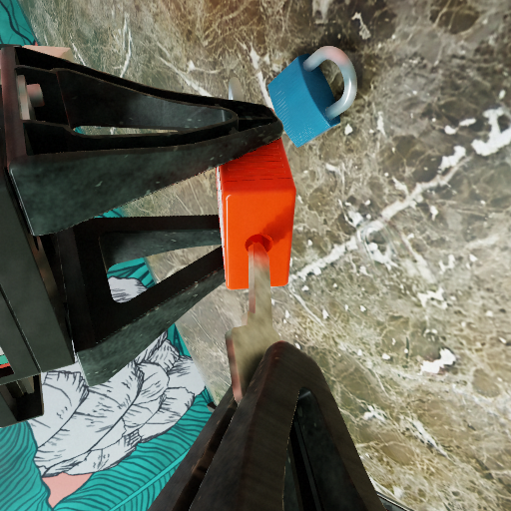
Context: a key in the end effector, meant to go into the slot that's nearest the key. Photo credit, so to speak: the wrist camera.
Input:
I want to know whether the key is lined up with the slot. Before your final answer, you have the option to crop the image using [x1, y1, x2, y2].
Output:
[210, 200, 350, 340]
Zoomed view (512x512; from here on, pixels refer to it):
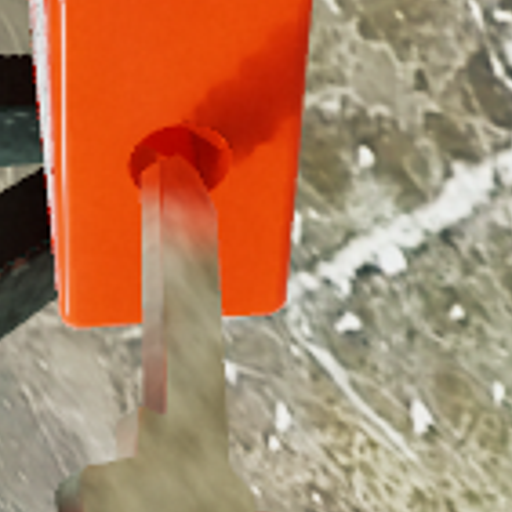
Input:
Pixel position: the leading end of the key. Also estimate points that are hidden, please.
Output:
[178, 168]
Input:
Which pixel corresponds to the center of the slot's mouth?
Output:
[179, 163]
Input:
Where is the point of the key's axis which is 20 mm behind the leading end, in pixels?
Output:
[183, 352]
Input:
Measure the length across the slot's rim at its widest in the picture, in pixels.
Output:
104
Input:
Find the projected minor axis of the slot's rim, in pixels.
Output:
75
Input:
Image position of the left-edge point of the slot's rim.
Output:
[128, 172]
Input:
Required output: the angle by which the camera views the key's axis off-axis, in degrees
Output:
42
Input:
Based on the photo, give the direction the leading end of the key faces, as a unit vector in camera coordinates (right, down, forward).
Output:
[-0.01, -0.68, 0.73]
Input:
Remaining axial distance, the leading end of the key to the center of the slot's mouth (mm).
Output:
0.7 mm
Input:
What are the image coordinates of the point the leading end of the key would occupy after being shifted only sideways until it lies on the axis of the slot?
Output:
[181, 169]
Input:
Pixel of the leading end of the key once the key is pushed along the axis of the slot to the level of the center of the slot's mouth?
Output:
[177, 162]
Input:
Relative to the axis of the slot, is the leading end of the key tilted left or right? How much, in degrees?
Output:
6° right
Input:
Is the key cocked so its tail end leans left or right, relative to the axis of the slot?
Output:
left
